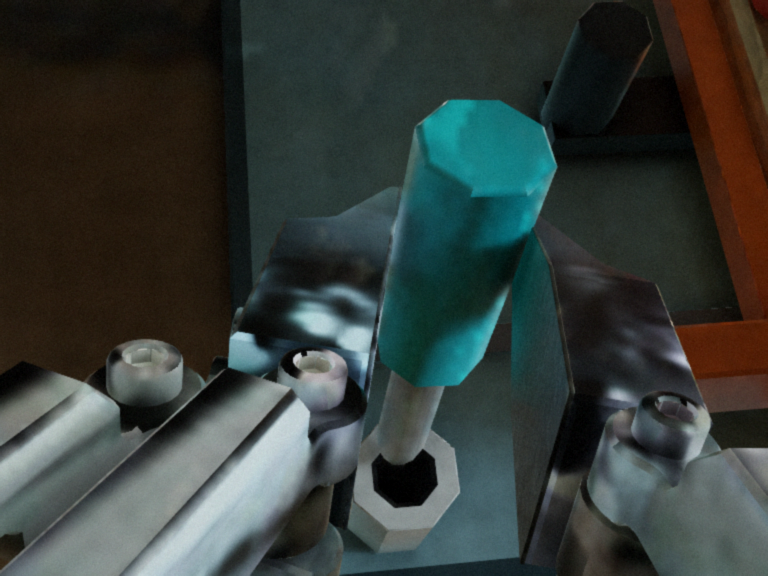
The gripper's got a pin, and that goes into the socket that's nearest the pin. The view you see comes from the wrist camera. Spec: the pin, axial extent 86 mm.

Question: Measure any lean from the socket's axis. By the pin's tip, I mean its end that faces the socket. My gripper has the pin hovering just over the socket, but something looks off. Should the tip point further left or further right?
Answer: Further right.
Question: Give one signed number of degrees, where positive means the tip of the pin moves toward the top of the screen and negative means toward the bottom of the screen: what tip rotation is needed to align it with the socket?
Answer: 13
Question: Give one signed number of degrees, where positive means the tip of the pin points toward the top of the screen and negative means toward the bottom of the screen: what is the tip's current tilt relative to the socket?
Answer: -13
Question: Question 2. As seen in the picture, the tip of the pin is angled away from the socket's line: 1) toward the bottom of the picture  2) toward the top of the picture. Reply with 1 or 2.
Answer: 1
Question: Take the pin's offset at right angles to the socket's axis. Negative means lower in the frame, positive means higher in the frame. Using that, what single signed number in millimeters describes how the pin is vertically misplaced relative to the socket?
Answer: +3 mm
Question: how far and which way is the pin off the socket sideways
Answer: 2 mm left
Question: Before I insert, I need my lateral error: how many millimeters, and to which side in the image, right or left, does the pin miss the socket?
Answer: 2 mm, left
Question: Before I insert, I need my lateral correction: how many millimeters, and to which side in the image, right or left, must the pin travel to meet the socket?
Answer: 2 mm, right
